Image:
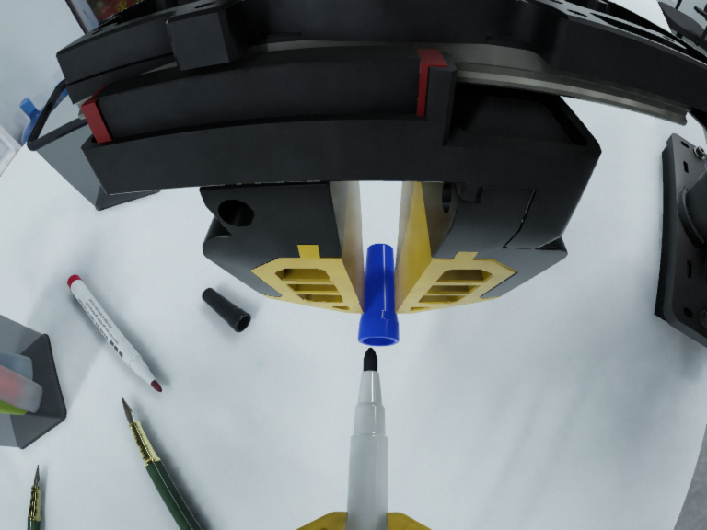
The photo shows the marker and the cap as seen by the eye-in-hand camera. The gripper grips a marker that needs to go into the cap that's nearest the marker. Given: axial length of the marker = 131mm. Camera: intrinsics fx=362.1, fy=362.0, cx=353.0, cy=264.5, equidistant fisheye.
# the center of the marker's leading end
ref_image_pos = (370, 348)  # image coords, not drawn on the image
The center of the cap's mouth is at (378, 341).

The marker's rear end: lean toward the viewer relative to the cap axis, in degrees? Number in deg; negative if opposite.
8.5
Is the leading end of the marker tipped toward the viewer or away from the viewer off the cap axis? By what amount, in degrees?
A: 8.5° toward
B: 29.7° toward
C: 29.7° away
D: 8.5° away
D
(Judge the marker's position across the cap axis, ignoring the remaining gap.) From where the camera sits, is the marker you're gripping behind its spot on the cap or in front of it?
In front
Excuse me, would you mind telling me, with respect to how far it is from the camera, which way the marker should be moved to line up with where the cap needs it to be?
Farther from the camera
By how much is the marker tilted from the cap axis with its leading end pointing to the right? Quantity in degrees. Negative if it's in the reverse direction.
-1.2
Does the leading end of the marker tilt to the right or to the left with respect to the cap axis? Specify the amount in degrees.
1.2° left
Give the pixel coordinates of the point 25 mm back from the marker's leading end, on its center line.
(369, 423)
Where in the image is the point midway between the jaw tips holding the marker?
(367, 519)
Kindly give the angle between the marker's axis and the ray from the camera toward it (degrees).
68.1
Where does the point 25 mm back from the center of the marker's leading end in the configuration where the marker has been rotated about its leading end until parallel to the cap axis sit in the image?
(367, 425)
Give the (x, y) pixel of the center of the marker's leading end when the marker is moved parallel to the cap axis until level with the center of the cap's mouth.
(370, 339)
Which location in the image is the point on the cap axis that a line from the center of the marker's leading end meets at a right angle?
(378, 349)
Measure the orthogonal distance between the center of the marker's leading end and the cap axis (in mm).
3.4
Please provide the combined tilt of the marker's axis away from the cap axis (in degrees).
8.6
